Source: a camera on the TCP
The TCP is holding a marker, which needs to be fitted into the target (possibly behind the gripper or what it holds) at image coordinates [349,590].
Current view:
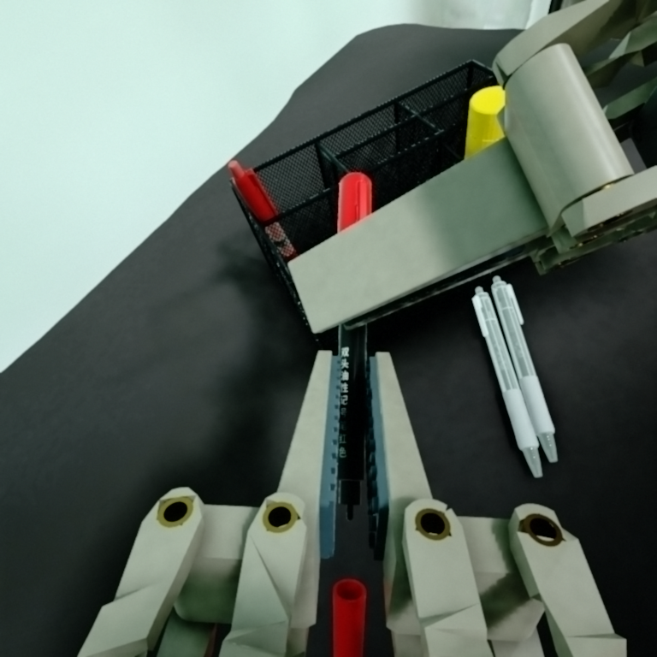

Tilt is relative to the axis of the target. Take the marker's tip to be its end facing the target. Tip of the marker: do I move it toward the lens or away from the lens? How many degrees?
Away from the lens, 21°

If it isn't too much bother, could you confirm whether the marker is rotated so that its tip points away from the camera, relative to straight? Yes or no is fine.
No

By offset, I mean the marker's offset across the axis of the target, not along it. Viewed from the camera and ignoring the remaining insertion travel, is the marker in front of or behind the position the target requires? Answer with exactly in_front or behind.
behind

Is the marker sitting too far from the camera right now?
Yes

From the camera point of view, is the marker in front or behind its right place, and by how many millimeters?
Behind, 2.4 mm
